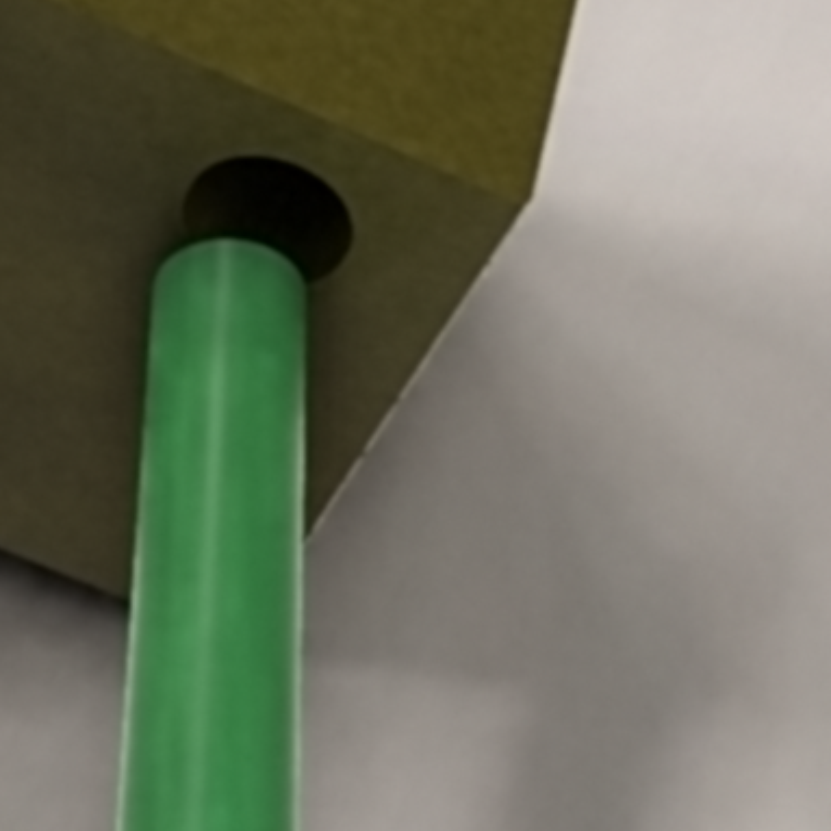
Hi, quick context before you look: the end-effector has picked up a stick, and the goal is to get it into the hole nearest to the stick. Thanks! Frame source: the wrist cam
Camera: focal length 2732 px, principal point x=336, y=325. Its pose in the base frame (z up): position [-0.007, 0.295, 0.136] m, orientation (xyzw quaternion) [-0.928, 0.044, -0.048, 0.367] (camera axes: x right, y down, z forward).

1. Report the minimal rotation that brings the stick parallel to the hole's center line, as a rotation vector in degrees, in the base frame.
[-1, 0, -11]

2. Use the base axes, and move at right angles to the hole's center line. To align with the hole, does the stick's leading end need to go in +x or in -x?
+x

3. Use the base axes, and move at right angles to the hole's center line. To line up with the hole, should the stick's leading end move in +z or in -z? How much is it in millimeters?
+z, 5 mm

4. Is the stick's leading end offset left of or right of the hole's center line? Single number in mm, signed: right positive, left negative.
-1

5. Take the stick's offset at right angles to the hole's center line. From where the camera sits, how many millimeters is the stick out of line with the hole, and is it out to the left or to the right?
1 mm, to the left

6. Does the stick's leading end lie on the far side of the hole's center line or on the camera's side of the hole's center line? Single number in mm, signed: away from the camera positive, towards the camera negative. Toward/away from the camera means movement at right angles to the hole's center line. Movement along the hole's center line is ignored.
5

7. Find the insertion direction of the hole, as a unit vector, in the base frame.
[0.32, 0.95, 0.00]

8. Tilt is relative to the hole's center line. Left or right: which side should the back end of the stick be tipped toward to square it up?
Left
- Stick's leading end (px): x=229, y=292
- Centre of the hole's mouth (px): x=267, y=222
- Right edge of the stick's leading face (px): x=304, y=305
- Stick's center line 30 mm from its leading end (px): x=206, y=776
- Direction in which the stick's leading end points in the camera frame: [0.01, -0.74, 0.68]

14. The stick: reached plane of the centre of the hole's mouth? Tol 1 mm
Yes
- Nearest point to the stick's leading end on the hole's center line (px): x=263, y=235
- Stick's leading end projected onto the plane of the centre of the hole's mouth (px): x=233, y=279
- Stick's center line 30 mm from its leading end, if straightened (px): x=77, y=755
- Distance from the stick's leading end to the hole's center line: 5 mm
